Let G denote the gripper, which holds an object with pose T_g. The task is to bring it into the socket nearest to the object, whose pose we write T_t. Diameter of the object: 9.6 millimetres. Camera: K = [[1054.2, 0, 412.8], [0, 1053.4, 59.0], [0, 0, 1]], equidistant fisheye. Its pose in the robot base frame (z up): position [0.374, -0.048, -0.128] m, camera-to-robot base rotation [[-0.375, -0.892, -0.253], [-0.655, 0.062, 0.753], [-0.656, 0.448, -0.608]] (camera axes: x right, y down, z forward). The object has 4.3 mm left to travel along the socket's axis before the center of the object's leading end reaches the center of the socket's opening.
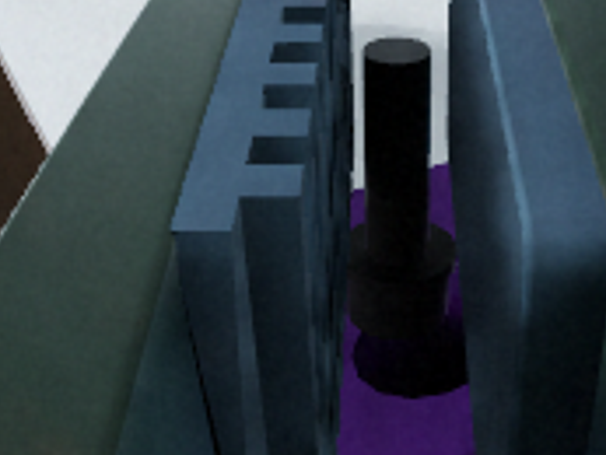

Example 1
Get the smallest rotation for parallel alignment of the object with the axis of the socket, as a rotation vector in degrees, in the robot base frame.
[-3, -10, 7]
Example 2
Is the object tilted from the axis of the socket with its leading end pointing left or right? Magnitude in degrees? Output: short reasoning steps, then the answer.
Leading end at [397, 308]
20 mm back along its center line: [397, 87]
If it were straight, that would be at [341, 98]
The difference has a component of 56.8 px right
At about 13.8 px/mm, that's 56.8 / 13.8 = 4.1 mm
Its back end leans asin(4.1 / 20) = 12° that way, so its leading end points left
So: Left, 12 degrees
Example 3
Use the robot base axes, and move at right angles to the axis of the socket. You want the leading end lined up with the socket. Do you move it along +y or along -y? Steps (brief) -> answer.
Move right ≈ 1.7 mm, along [-0.16, -0.60, -0.78]
Move to the far side ≈ -0.3 mm, along [0.20, 0.76, -0.62]
y: 1.7 × -0.6 + -0.3 × 0.76 = -1.2 mm
So: -y
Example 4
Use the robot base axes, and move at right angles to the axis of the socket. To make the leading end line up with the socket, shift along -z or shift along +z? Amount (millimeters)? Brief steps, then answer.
Move right ≈ 1.7 mm, along [-0.16, -0.60, -0.78]
Move to the far side ≈ -0.3 mm, along [0.20, 0.76, -0.62]
z: 1.7 × -0.78 + -0.3 × -0.62 = -1.1 mm
So: -z, 1.1 mm
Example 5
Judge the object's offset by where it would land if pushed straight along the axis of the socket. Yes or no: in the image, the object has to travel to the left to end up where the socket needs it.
No
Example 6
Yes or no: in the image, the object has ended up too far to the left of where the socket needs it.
Yes
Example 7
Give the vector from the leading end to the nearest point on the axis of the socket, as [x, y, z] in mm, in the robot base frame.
[-0.3, -1.3, -1.1]
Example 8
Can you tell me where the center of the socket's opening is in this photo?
[427, 343]
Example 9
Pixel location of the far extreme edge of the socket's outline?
[414, 297]
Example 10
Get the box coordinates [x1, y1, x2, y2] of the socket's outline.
[352, 294, 504, 398]
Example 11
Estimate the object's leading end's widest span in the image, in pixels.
100 px
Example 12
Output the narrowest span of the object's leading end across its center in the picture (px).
60 px
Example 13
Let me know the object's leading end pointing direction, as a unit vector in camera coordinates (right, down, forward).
[-0.01, 0.92, 0.40]
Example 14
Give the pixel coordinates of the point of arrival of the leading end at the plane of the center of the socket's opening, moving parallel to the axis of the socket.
[407, 346]
